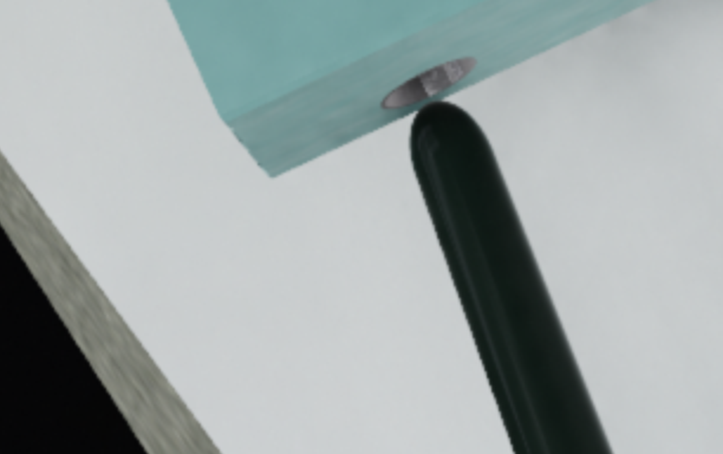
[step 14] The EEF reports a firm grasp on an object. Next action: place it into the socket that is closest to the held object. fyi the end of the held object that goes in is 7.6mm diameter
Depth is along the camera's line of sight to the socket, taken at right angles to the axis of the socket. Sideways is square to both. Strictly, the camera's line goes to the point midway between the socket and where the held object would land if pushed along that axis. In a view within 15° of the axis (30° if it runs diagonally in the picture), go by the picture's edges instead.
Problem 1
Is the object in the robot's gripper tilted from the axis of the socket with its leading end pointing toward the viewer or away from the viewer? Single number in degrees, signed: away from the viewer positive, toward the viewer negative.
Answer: 12
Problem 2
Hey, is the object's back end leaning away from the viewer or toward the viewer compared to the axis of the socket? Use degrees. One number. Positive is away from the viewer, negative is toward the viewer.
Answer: -12
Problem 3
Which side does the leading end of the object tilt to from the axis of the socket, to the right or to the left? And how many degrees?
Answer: right, 7°
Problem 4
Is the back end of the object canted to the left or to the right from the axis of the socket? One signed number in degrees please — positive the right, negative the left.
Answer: -7
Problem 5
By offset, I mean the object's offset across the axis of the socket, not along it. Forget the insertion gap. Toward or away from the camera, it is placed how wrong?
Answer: Too far away from the camera
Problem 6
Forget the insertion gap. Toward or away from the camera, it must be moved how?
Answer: Toward the camera
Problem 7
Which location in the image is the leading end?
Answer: (431, 103)
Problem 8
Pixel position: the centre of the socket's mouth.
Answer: (428, 84)
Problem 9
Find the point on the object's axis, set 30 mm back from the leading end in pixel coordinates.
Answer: (550, 417)
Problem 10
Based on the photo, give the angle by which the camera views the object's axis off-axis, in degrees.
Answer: 65°
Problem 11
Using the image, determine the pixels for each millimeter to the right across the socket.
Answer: 10.9
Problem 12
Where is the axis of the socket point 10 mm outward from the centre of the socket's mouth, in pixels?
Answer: (480, 181)
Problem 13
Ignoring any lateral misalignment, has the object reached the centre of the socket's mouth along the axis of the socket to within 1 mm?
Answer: yes
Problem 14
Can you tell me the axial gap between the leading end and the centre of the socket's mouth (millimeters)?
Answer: 0.6 mm
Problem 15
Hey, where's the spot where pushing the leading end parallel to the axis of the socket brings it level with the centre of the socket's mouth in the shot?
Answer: (428, 98)
